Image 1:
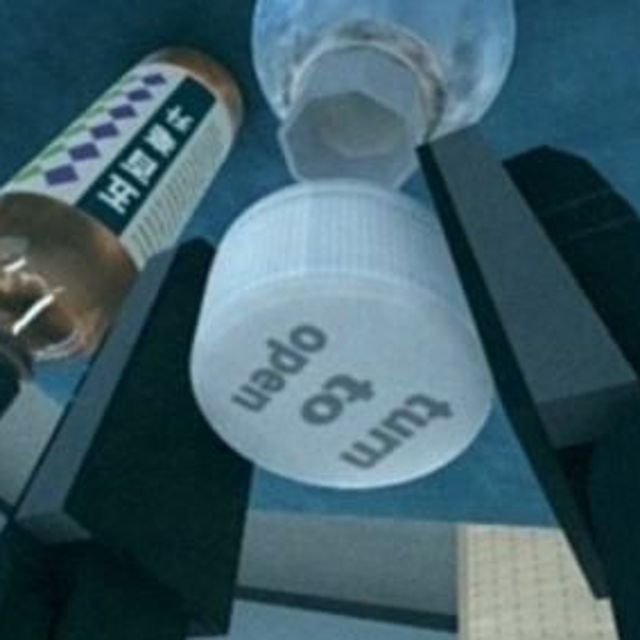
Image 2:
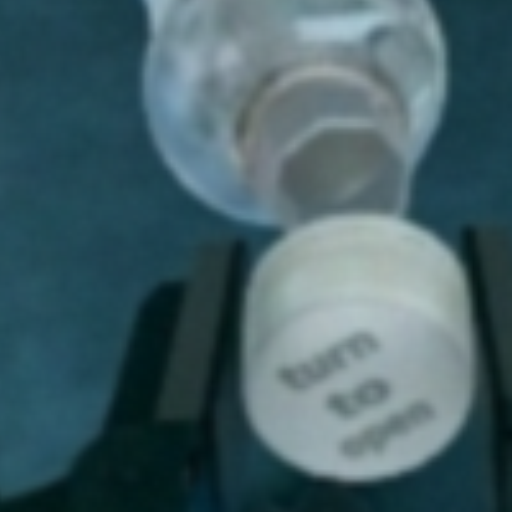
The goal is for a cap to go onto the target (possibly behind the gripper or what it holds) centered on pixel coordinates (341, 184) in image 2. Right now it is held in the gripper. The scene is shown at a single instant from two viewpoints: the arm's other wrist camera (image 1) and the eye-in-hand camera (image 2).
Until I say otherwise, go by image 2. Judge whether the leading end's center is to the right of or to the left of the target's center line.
Left
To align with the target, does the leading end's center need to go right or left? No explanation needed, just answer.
Right
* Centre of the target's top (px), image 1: (347, 149)
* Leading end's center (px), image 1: (337, 289)
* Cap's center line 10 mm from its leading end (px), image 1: (336, 348)
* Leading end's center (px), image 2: (358, 306)
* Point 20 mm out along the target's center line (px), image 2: (367, 248)
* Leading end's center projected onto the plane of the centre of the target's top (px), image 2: (316, 187)
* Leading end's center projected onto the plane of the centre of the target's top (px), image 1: (370, 142)
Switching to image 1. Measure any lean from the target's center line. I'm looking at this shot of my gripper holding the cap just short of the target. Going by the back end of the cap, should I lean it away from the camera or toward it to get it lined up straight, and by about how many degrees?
Away from the camera, 11°
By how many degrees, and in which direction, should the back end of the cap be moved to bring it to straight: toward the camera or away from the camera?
11°, away from the camera
